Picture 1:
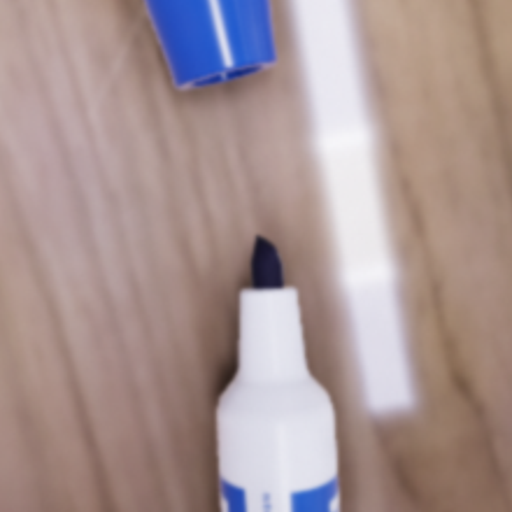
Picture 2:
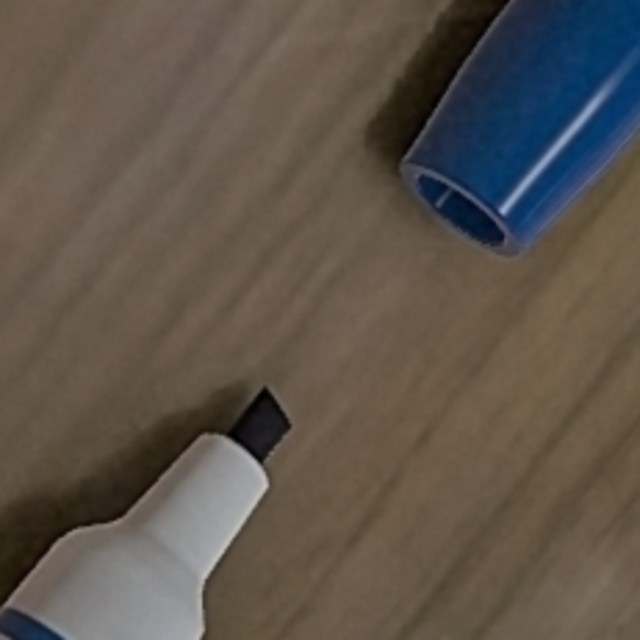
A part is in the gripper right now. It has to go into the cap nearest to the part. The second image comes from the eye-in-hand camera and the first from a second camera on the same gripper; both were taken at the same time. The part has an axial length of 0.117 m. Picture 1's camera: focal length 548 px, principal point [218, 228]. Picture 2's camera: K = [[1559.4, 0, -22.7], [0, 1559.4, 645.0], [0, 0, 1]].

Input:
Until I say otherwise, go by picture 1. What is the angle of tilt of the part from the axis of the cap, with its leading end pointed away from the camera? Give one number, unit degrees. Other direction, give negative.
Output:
13

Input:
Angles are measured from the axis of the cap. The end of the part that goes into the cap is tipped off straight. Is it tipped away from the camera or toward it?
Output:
away

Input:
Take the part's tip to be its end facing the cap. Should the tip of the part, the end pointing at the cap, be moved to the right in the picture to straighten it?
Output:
No

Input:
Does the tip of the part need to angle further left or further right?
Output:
Further left
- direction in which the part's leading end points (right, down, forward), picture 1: [-0.05, -1.00, 0.05]
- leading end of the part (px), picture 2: [277, 392]
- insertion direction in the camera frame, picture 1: [-0.24, -0.96, -0.16]
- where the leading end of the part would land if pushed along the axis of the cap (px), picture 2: [430, 199]
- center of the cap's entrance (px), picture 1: [226, 76]
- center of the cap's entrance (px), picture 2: [459, 211]
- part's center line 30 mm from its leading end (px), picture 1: [271, 424]
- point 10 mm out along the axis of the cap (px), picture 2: [395, 292]
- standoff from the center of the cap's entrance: 24.6 mm
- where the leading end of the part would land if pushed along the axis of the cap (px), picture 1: [225, 79]
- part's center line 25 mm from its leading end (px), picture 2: [132, 574]
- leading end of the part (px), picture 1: [261, 234]
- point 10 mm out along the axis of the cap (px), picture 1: [242, 144]

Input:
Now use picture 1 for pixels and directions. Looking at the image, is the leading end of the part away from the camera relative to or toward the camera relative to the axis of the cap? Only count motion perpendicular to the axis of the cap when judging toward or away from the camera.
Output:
away

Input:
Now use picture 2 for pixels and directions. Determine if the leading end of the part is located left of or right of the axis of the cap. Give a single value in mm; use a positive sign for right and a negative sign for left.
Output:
-3.0

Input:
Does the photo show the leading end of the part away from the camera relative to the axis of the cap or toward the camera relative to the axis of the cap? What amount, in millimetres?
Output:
away, 3.2 mm
